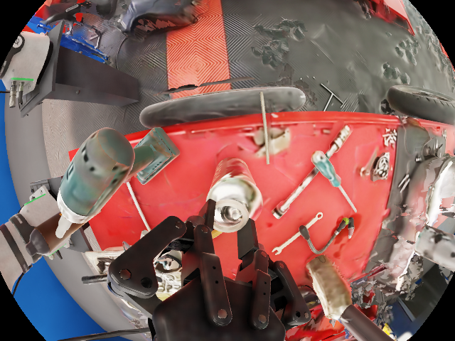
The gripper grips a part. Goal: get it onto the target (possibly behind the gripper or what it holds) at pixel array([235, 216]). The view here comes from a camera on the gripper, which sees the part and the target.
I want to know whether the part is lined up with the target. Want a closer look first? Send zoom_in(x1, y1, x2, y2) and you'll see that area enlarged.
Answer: zoom_in(160, 160, 260, 260)
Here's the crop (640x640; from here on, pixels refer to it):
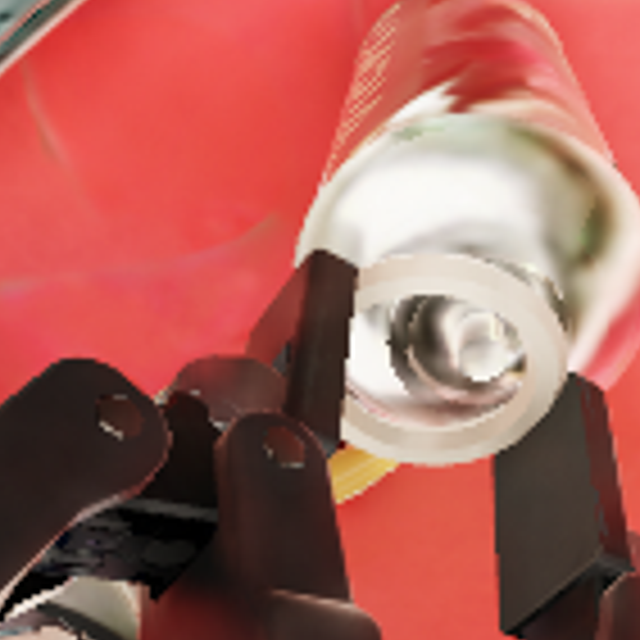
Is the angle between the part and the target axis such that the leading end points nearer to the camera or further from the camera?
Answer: nearer
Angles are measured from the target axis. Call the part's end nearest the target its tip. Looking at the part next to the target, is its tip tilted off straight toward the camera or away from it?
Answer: Its tip is tilted off toward the camera.
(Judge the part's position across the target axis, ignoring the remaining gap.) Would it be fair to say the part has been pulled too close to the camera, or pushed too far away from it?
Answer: pulled
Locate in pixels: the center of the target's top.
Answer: (481, 359)
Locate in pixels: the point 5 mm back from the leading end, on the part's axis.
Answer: (429, 375)
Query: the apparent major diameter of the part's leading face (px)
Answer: 263 px
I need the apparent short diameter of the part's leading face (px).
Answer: 195 px
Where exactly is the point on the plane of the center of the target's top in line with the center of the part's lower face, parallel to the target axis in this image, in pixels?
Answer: (430, 335)
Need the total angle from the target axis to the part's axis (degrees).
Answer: 13 degrees
